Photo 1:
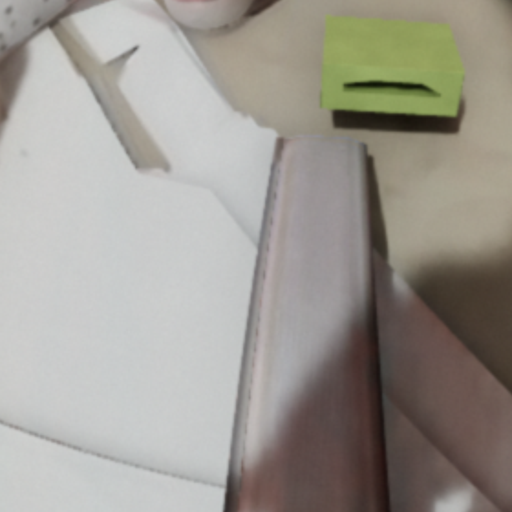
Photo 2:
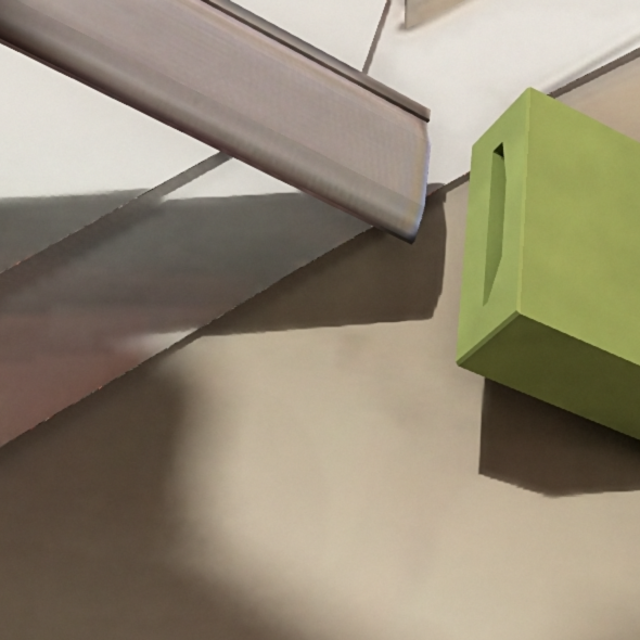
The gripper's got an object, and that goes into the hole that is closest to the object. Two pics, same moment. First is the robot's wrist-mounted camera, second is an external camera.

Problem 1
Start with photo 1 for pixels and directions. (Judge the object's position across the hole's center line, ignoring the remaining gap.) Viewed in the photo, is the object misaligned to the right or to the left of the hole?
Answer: Left

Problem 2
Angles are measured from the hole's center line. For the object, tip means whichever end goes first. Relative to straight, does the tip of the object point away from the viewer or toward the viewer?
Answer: away

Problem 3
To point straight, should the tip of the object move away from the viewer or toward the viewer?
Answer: toward

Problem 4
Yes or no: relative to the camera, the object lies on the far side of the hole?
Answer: Yes

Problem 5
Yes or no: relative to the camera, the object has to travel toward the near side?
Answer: Yes

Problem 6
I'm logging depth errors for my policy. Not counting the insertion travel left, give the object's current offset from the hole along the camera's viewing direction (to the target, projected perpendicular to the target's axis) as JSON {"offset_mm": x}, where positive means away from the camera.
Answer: {"offset_mm": 17.7}
